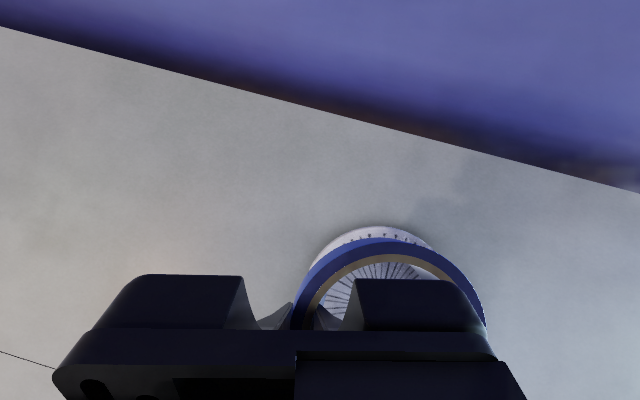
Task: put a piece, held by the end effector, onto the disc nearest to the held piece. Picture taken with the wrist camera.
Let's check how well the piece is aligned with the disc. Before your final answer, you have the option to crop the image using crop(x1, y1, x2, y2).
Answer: crop(280, 120, 560, 400)
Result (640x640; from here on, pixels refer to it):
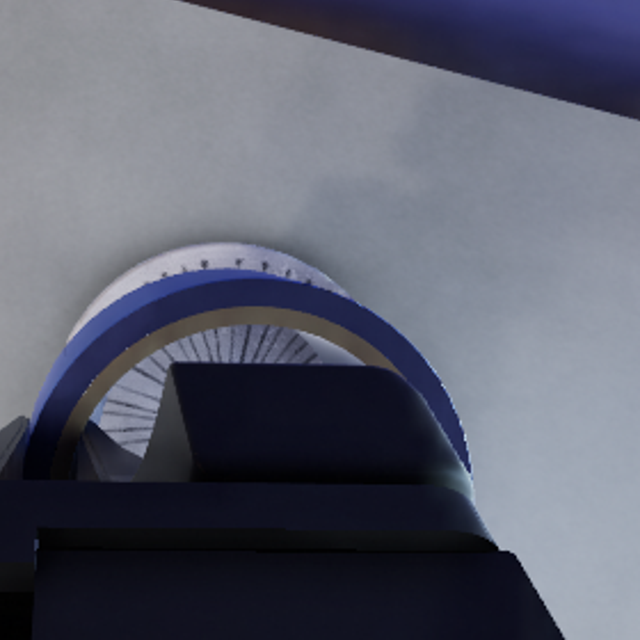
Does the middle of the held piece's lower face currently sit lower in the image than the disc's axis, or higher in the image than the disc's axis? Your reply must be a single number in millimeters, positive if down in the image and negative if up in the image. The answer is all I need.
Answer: 3
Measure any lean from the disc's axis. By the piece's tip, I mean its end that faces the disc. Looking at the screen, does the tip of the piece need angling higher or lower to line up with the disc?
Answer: Lower
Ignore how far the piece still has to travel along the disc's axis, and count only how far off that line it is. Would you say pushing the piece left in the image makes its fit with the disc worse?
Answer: Yes
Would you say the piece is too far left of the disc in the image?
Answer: Yes
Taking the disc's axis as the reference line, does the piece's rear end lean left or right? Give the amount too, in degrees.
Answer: Right, 4 deg
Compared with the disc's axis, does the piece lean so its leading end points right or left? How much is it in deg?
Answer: Left, 4 deg
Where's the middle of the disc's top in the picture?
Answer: [229, 425]
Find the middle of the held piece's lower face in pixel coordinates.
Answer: [222, 458]
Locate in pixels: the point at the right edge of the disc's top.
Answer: [413, 426]
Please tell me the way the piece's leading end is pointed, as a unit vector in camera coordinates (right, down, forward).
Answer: [-0.06, 0.05, 1.00]
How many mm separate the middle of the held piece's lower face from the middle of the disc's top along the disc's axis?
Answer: 21 mm
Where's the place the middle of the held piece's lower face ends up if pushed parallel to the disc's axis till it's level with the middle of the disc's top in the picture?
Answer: [207, 437]
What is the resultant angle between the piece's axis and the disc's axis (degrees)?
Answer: 6 deg
